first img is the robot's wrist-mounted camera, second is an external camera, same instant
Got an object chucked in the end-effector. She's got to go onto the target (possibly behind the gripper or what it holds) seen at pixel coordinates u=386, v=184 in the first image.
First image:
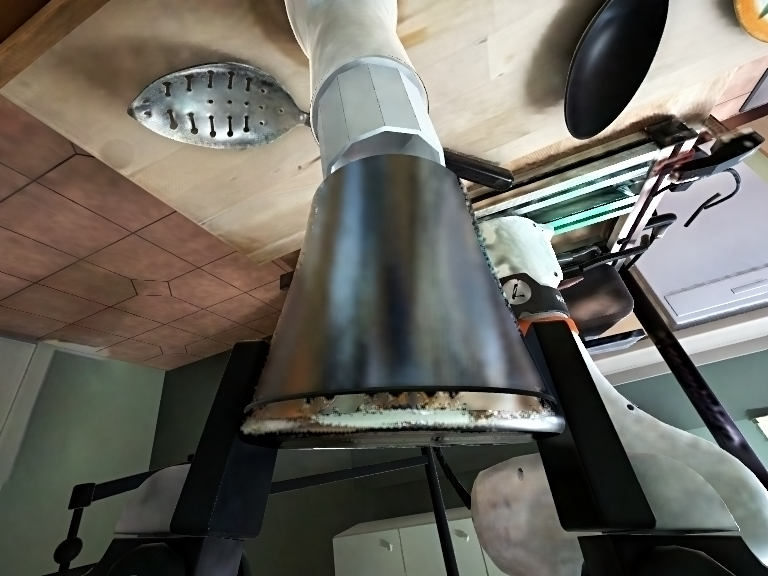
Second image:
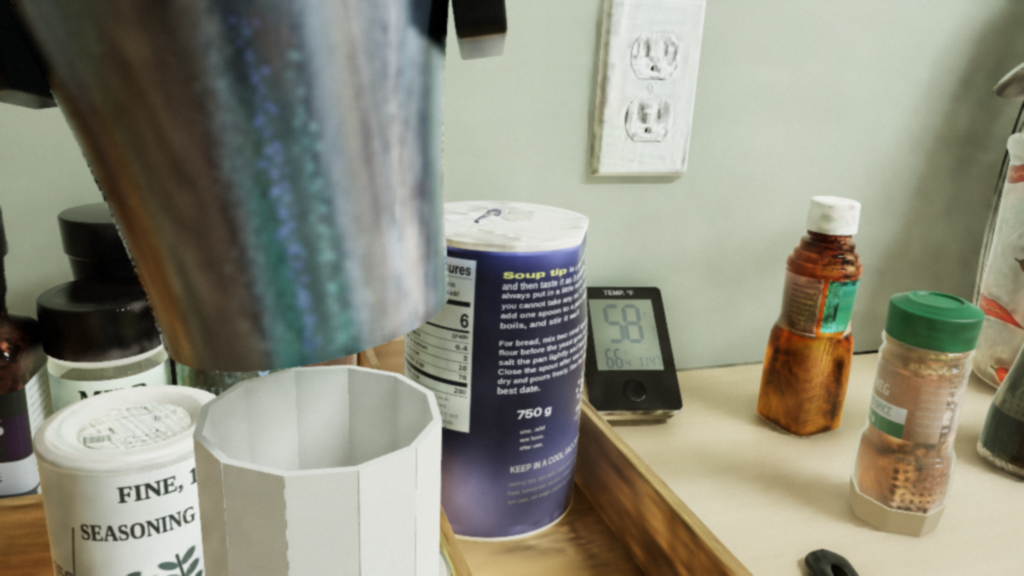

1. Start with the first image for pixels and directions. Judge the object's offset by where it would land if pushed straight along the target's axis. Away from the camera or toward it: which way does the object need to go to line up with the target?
away
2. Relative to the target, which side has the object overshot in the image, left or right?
Left
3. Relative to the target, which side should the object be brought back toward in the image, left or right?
Right
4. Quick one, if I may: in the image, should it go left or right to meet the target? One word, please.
right
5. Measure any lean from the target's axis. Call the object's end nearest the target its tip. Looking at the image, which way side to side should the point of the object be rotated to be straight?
Left
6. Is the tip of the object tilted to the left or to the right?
The tip is tilted to the right.
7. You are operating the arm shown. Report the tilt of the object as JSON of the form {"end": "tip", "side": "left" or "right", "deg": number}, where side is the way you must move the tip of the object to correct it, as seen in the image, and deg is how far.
{"end": "tip", "side": "left", "deg": 9.0}
